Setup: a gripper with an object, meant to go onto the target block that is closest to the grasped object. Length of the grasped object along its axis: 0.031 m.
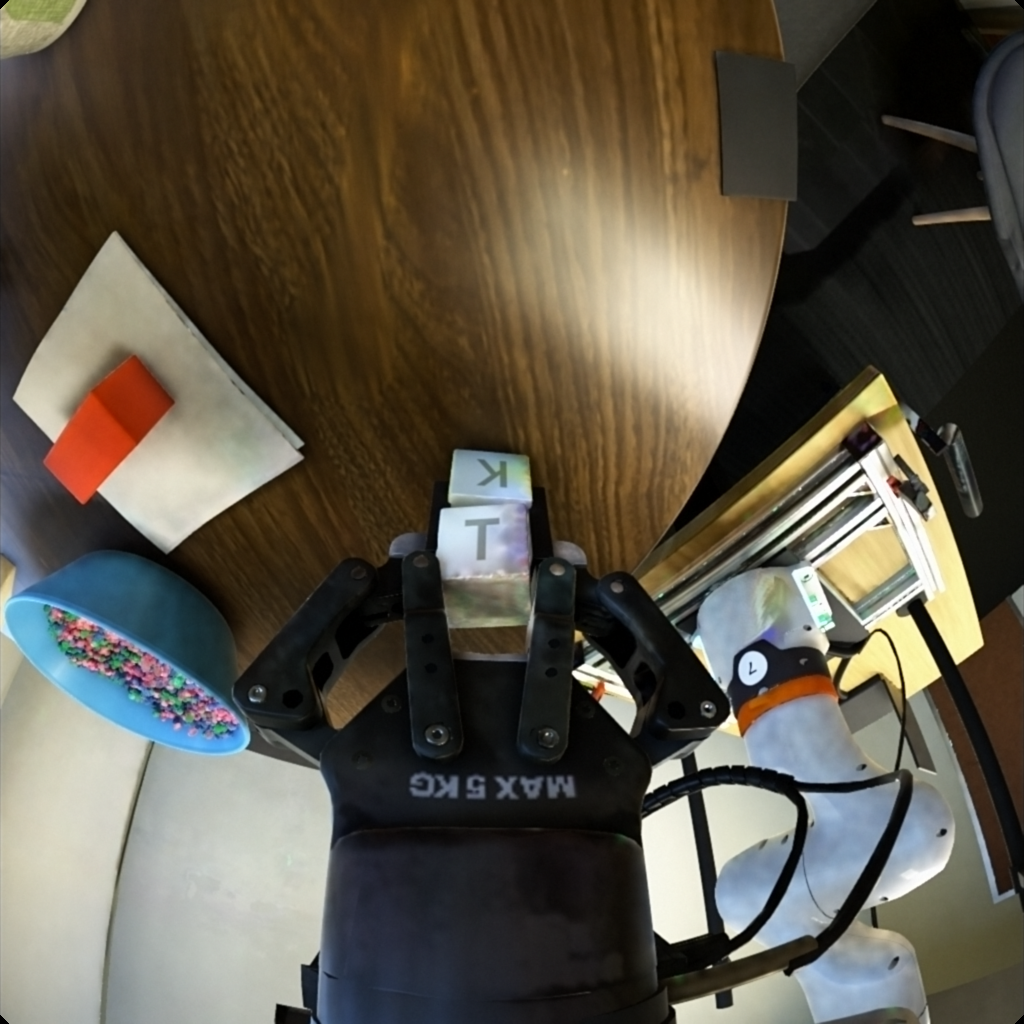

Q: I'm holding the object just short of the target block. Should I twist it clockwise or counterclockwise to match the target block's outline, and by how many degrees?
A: Clockwise, 10 degrees.
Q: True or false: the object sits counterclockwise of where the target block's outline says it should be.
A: True.
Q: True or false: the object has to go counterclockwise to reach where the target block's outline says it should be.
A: False.
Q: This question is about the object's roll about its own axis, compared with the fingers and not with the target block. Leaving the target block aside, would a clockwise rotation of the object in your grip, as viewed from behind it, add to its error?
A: No
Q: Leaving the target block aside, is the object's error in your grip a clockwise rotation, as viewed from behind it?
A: No
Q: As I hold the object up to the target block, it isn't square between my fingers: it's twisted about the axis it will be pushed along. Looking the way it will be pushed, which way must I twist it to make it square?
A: Clockwise
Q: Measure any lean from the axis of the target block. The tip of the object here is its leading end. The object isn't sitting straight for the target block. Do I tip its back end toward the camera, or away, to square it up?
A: Toward
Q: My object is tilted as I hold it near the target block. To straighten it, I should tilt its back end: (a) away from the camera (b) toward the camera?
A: b
